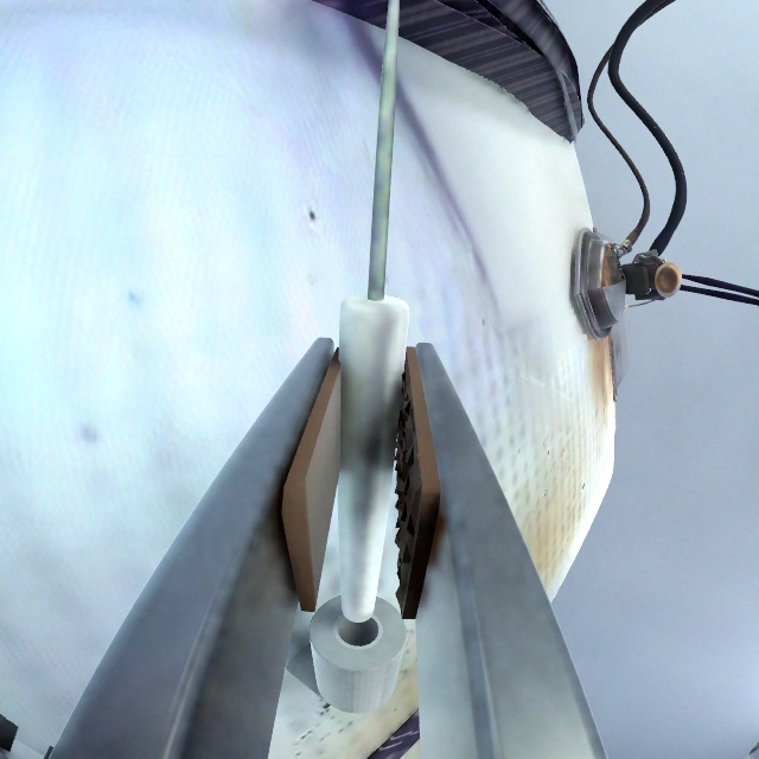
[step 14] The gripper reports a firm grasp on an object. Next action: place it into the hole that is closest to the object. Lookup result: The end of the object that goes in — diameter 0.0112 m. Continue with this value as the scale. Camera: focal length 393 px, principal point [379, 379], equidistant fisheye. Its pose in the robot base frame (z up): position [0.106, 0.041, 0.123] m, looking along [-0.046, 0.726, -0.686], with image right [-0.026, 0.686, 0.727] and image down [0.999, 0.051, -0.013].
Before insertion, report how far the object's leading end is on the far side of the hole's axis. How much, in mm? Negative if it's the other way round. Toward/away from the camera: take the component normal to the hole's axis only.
2.4
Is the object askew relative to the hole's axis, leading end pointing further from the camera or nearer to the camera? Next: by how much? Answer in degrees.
Further, 1°
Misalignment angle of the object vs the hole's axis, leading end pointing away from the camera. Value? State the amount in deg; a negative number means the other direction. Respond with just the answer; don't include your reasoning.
1
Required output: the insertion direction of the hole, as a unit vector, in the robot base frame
[0.91, 0.28, -0.31]
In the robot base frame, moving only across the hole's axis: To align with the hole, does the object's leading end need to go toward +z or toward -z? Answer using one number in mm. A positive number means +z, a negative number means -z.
1.8
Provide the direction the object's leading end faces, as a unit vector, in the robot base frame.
[0.90, 0.29, -0.33]
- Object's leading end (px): [357, 611]
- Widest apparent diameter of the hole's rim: 41 px
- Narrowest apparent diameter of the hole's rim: 33 px
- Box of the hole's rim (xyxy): [337, 613, 378, 646]
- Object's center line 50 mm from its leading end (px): [363, 497]
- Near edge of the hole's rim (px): [357, 646]
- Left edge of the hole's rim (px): [337, 628]
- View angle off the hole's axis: 31°
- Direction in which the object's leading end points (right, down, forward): [-0.06, 0.91, 0.40]
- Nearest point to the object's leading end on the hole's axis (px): [358, 617]
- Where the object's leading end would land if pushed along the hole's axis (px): [357, 623]
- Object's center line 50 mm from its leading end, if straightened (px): [362, 494]
